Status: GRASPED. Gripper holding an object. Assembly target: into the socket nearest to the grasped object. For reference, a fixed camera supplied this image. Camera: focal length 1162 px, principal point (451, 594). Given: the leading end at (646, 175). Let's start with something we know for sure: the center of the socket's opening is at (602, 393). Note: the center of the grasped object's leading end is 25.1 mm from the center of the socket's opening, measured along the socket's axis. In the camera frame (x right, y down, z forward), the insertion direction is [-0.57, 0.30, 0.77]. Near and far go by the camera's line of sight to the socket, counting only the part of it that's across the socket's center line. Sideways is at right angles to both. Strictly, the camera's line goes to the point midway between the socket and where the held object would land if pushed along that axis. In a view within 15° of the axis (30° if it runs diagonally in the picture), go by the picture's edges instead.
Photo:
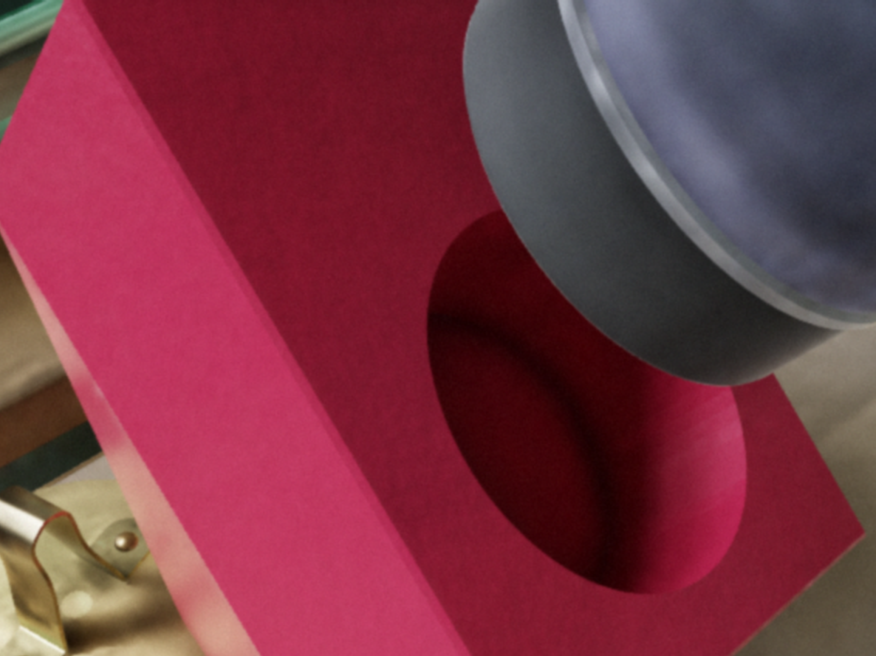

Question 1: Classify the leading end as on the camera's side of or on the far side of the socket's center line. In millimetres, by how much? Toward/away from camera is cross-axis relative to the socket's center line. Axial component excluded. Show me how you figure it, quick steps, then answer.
Leading end at (646, 175), socket at (602, 393)
Gap along the axis ≈ 25.1 mm
Pushed straight in, it lands at (484, 310)
Its miss has a component of 48.6 px towards the camera
Scale that way ≈ 5.91 px/mm
Offset = 48.6 / 5.91 = 8.2 mm
Answer: camera's side, 8.2 mm
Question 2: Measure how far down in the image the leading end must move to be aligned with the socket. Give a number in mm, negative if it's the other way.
15.0
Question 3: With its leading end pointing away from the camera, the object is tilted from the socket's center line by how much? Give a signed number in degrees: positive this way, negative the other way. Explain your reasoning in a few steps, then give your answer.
If it were straight, the object would be seen about 58° from end-on
It's seen about 59° from end-on
Its rear end leans 59 - 58 = 1° away from the camera, so its leading end points towards the camera
Answer: -1
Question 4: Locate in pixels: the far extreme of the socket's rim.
(696, 315)
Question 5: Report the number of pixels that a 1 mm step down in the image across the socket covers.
8.8
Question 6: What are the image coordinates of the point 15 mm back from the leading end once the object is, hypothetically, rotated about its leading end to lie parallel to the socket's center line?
(774, 68)
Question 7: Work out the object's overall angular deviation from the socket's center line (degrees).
1°
